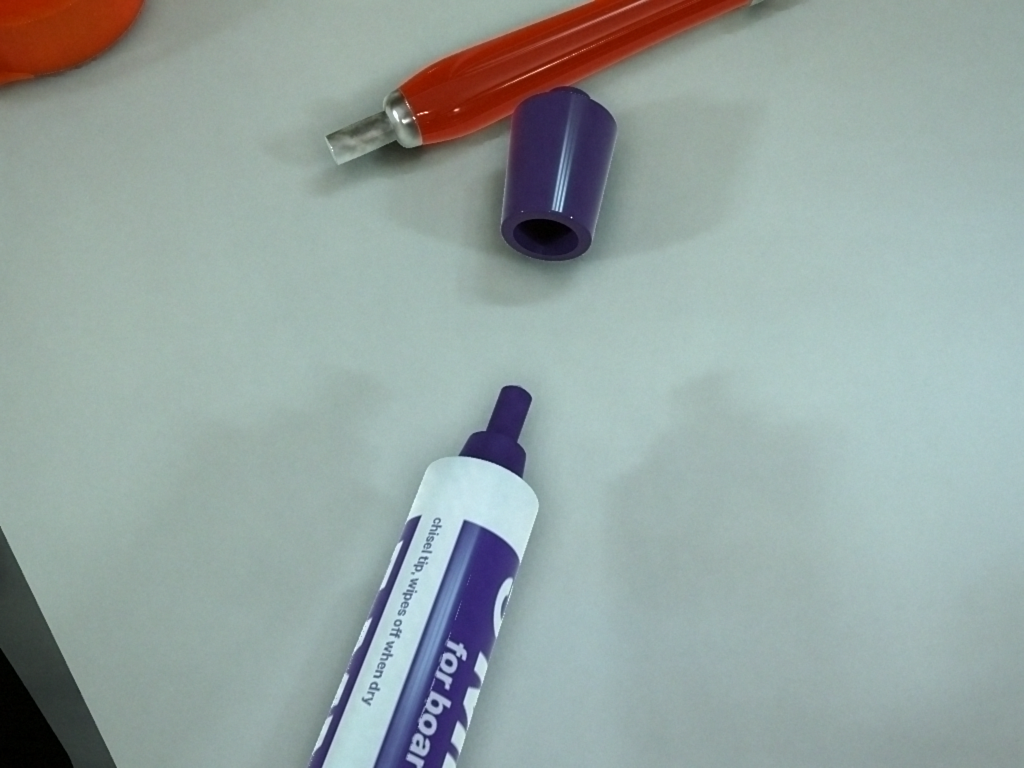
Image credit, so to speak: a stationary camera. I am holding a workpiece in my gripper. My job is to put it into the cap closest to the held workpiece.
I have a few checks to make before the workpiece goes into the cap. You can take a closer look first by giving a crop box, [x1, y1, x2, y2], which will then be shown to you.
[280, 90, 790, 600]
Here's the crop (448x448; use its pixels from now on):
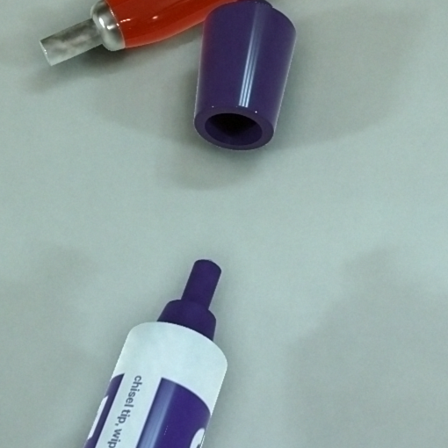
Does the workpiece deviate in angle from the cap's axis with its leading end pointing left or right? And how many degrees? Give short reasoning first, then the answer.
Leading end at [210, 259]
30 mm back along its center line: [156, 408]
If it were straight, that would be at [182, 426]
The difference has a component of 27.9 px left
At about 6.3 px/mm, that's 27.9 / 6.3 = 4.4 mm
Its tail end leans asin(4.4 / 30) = 8° that way, so its leading end points right
So: 8° right
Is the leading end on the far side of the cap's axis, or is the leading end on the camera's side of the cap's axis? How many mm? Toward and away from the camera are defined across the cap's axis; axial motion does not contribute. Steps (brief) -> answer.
Leading end at [210, 259], cap at [233, 129]
Gap along the axis ≈ 31.4 mm
Pushed straight in, it lands at [236, 108]
Its miss has a component of 21.7 px towards the camera
Scale that way ≈ 2.9 px/mm
Offset = 21.7 / 2.9 = 7.5 mm
So: 7.5 mm to the camera's side
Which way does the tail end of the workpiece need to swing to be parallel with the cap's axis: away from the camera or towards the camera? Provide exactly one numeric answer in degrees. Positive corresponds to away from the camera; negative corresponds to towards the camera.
9
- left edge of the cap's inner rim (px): [204, 124]
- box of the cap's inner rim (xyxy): [204, 112, 262, 145]
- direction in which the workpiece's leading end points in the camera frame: [0.29, -0.78, 0.56]
